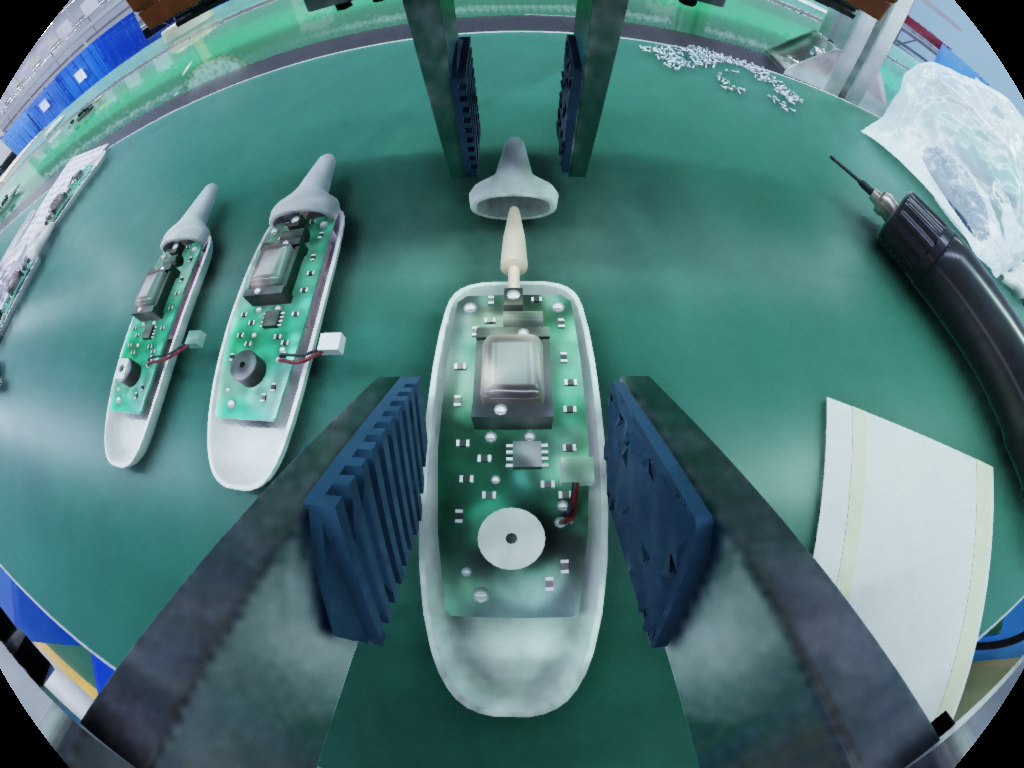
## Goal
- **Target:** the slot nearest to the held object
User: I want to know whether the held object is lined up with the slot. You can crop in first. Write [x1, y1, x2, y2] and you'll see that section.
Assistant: [440, 140, 600, 300]
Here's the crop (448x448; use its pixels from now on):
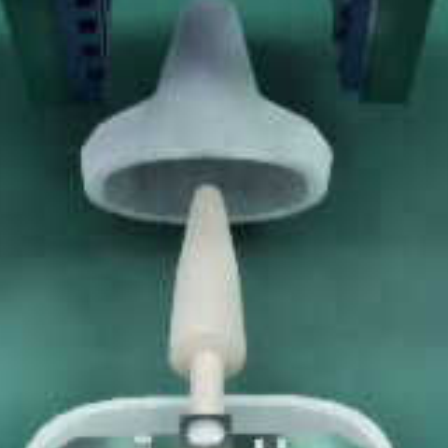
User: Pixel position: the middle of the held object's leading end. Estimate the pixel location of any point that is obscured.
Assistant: (207, 195)
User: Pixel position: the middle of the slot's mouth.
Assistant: (205, 187)
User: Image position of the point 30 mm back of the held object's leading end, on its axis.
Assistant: (206, 403)
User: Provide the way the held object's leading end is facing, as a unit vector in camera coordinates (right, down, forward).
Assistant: [0.01, -0.88, 0.48]
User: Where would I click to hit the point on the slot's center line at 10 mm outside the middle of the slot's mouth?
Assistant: (204, 255)
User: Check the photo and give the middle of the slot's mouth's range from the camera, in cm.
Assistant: 12.4 cm
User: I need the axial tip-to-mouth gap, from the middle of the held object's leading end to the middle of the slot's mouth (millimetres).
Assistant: 3.5 mm
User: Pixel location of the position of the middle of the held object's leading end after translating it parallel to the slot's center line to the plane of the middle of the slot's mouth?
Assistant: (208, 172)
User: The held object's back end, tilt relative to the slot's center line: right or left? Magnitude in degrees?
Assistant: 0 degrees
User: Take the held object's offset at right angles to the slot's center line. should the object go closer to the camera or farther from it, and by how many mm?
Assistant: farther from the camera, 2.3 mm
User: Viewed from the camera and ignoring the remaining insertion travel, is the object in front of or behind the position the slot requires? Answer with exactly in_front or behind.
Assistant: in_front
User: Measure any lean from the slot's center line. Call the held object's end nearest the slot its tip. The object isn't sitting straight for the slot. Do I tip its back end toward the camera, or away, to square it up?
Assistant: Away
